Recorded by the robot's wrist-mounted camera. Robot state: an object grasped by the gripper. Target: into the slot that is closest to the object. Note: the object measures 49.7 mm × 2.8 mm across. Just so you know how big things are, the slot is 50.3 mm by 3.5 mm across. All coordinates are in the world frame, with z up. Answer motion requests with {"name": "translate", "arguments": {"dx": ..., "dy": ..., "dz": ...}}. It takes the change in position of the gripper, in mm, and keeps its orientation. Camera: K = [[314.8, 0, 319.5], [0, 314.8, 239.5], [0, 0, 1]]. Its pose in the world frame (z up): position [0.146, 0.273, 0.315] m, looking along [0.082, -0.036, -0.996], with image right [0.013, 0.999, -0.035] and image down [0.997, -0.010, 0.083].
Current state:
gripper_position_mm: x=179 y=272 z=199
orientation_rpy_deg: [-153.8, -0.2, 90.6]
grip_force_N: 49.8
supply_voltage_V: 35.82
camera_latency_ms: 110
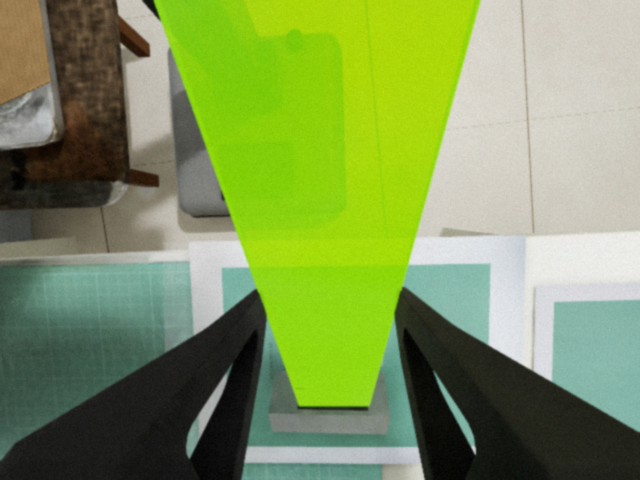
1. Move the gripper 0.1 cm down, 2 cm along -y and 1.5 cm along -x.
{"name": "translate", "arguments": {"dx": -15, "dy": -20, "dz": -1}}
